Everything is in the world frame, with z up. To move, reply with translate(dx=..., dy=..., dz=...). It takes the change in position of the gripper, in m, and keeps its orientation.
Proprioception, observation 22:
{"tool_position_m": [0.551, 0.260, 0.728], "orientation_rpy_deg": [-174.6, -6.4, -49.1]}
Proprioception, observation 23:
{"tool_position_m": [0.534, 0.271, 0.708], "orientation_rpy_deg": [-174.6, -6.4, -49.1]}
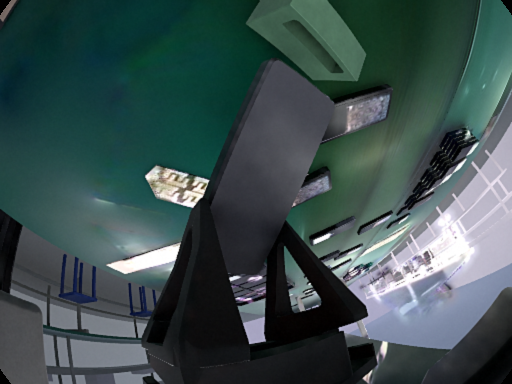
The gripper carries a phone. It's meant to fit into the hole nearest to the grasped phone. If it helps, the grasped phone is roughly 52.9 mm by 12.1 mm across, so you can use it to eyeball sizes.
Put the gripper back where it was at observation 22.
translate(dx=0.017, dy=-0.011, dz=0.020)
